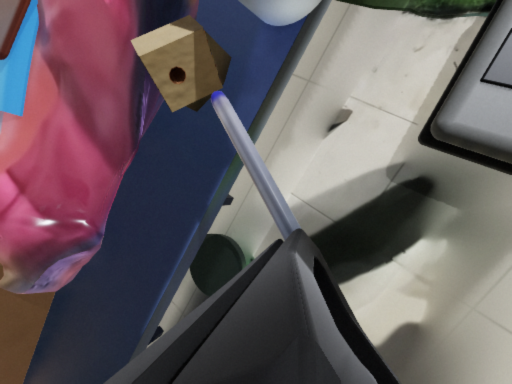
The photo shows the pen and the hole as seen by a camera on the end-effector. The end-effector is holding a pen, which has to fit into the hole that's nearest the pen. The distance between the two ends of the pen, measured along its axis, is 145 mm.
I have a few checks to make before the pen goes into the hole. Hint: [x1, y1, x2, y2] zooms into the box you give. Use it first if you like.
[160, 40, 280, 160]
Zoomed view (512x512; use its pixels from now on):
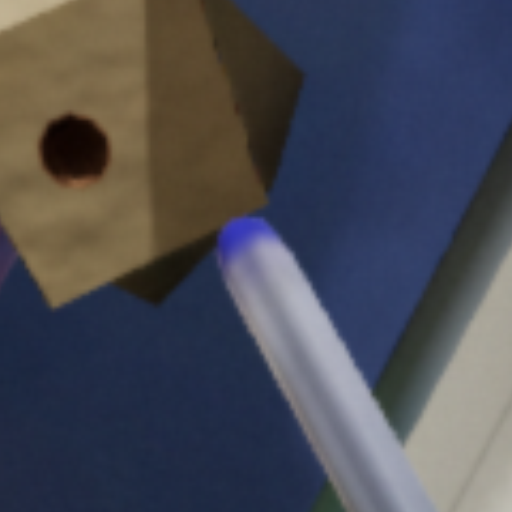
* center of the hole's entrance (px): [75, 152]
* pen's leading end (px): [239, 234]
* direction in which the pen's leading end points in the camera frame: [-0.46, -0.85, 0.25]
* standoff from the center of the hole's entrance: 35.3 mm
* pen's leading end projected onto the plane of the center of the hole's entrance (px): [147, 120]
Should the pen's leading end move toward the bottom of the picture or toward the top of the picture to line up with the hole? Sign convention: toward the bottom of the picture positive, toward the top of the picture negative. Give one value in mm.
2.0
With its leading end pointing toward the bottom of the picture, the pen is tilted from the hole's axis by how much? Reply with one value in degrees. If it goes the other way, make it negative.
-19
